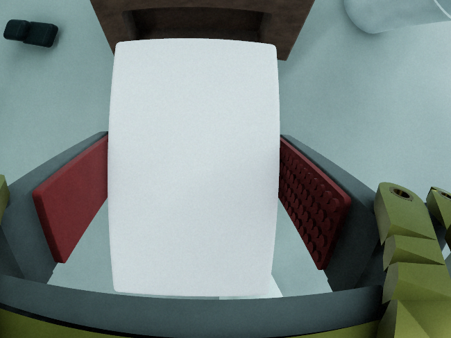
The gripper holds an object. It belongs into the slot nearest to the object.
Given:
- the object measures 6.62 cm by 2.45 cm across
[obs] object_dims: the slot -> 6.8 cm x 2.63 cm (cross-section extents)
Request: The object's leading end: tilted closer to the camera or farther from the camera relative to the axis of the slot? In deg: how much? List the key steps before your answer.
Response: If it were straight, the object would be seen about 47° from end-on
It's seen about 62° from end-on
Its tail end leans 62 - 47 = 15° farther from the camera, so its leading end points closer to the camera
Answer: Closer, 15°

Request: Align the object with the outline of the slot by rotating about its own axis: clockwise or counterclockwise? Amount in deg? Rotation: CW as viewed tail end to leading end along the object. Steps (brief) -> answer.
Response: Across its leading end, its midline runs from (123, 53) to (268, 55)
Matched to the slot, that would run from (123, 53) to (269, 55)
So it's rolled about 1° clockwise
Answer: Counterclockwise, 1°

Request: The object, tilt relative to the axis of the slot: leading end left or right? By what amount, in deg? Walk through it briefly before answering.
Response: Leading end at (195, 50)
50 mm back along its center line: (193, 160)
If it were straight, that would be at (191, 154)
The difference has a component of 2.1 px right
At about 2.59 px/mm, that's 2.1 / 2.59 = 0.8 mm
Its tail end leans asin(0.8 / 50) = 1° that way, so its leading end points left
Answer: Left, 1°

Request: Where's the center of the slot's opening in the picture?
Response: (196, 27)

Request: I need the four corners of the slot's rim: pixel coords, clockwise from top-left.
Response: (120, 11), (273, 13), (261, 49), (132, 47)

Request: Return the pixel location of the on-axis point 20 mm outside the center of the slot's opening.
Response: (195, 56)

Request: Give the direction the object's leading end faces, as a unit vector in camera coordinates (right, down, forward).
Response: [0.02, -0.99, -0.12]

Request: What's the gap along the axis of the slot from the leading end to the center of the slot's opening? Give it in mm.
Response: 15.6 mm

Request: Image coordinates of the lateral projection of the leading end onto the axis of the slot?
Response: (195, 49)

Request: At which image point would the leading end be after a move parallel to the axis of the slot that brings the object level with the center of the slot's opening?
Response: (196, 28)
